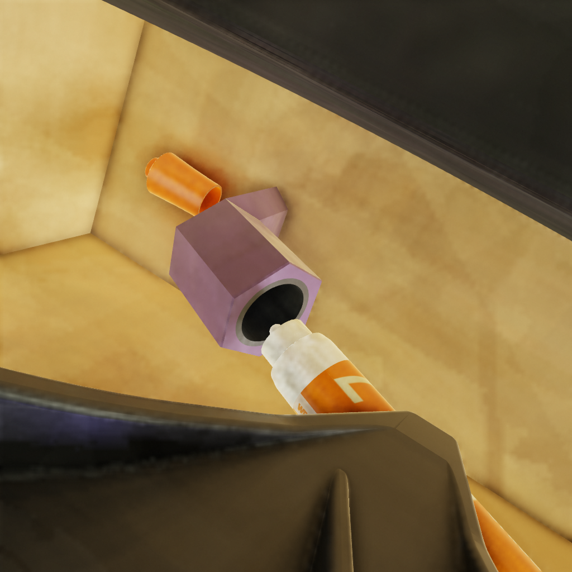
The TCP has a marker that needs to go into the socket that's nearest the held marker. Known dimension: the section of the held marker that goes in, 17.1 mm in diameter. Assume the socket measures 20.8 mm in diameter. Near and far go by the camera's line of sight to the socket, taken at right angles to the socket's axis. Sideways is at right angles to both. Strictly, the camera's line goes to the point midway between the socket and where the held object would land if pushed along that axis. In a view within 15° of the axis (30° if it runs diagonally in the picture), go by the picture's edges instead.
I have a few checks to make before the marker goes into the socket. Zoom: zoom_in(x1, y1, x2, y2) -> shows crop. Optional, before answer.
zoom_in(120, 180, 380, 440)
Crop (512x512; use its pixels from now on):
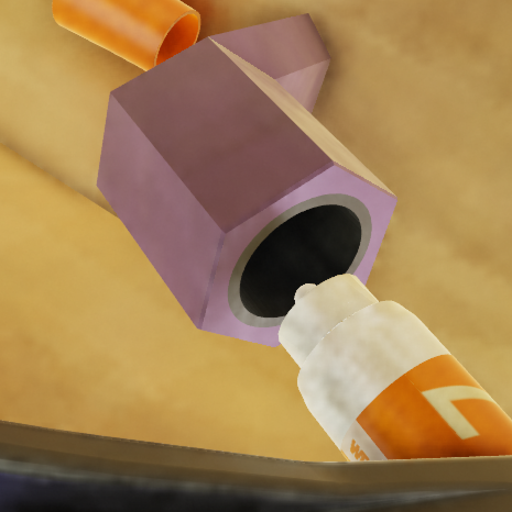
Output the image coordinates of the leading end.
(300, 288)
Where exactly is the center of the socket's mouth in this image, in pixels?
(302, 263)
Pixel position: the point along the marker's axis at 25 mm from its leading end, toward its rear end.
(428, 439)
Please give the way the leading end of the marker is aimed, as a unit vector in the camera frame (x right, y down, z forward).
[-0.59, -0.65, 0.48]
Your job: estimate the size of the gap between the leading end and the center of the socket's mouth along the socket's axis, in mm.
10 mm
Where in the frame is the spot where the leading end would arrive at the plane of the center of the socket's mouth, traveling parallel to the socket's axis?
(259, 239)
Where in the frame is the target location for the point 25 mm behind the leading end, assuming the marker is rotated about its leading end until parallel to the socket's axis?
(422, 432)
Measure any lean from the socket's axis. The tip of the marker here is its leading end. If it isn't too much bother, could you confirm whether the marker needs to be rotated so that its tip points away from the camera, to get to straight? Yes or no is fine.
Yes
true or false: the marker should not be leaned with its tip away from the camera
false
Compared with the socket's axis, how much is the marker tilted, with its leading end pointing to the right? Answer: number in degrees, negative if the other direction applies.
0
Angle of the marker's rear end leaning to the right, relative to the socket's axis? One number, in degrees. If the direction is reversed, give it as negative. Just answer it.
0
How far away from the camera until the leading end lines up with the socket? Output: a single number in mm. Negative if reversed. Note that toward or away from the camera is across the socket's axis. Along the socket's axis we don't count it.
11
